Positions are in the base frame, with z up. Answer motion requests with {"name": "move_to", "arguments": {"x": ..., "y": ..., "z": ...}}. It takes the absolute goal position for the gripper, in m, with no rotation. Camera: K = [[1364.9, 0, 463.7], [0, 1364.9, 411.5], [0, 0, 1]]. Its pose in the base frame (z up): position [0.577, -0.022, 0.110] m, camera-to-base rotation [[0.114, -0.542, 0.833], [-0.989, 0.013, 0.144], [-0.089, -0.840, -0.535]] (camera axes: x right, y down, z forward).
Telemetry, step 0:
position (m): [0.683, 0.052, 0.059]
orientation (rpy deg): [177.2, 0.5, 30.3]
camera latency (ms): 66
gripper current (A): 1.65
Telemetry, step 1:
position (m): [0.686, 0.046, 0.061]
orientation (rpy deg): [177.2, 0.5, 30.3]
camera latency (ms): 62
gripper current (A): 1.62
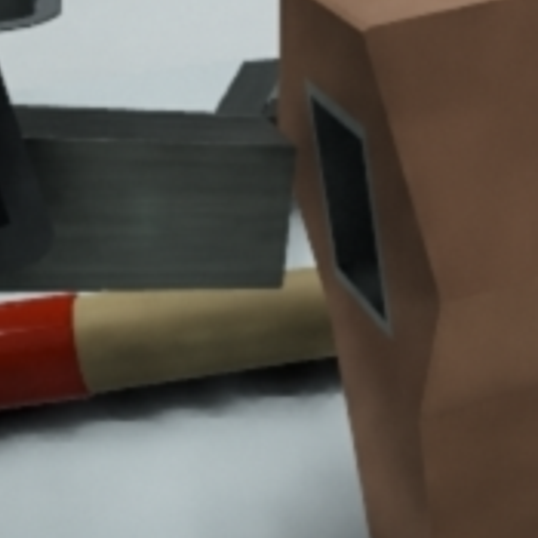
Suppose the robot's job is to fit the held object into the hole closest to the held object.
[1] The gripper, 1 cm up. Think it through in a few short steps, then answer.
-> Now at [0.686, 0.046, 0.061]
Move by [0.000, 0.000, 0.010]
x: 0.686 + 0.000 = 0.686
y: 0.046 + 0.000 = 0.046
z: 0.061 + 0.010 = 0.071
Answer: {"name": "move_to", "arguments": {"x": 0.686, "y": 0.046, "z": 0.071}}

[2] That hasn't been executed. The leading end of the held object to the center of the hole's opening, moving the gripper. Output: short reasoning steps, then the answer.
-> Now at [0.686, 0.046, 0.061]
Move by [-0.005, -0.009, 0.001]
x: 0.686 - 0.005 = 0.681
y: 0.046 - 0.009 = 0.037
z: 0.061 + 0.001 = 0.062
Answer: {"name": "move_to", "arguments": {"x": 0.681, "y": 0.037, "z": 0.062}}

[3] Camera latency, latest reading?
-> 62 ms

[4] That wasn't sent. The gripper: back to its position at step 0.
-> {"name": "move_to", "arguments": {"x": 0.683, "y": 0.052, "z": 0.059}}
